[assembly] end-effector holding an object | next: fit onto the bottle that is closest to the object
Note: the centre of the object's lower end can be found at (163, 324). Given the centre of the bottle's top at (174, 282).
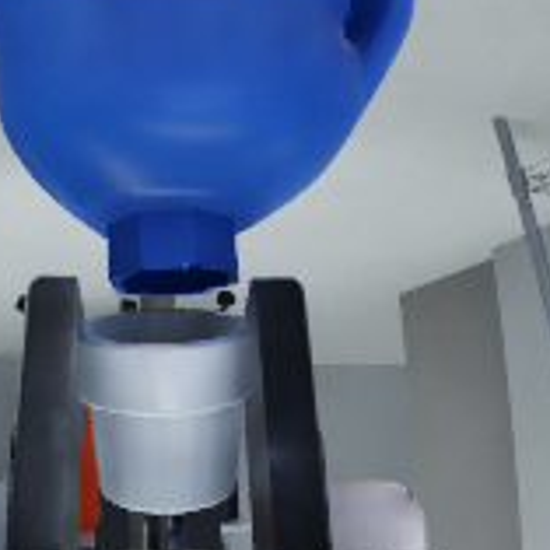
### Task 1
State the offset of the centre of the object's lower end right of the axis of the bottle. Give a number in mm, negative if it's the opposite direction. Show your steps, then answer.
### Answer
Leading end at (163, 324), bottle at (174, 282)
Gap along the axis ≈ 7.8 mm
Pushed straight on, it lands at (160, 269)
Its miss has a component of 13.4 px left
Scale that way ≈ 7.1 px/mm
Offset = 13.4 / 7.1 = 1.9 mm
Answer: -1.9
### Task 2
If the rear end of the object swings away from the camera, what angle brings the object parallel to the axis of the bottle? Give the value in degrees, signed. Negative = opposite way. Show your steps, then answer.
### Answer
If it were straight, the object would be seen about 79° from end-on
It's seen about 102° from end-on
Its rear end leans 102 - 79 = 23° farther from the camera, so its leading end points closer to the camera
Answer: -23
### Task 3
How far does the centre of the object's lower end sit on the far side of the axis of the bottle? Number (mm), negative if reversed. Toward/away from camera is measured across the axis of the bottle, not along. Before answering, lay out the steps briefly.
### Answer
Leading end at (163, 324), bottle at (174, 282)
Gap along the axis ≈ 7.8 mm
Pushed straight on, it lands at (160, 269)
Its miss has a component of 14.1 px closer to the camera
Scale that way ≈ 1.7 px/mm
Offset = 14.1 / 1.7 = 8.3 mm
Answer: -8.3
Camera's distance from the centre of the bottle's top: 12.9 cm
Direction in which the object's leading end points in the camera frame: [-0.03, -0.99, -0.11]
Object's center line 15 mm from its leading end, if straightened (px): (169, 436)
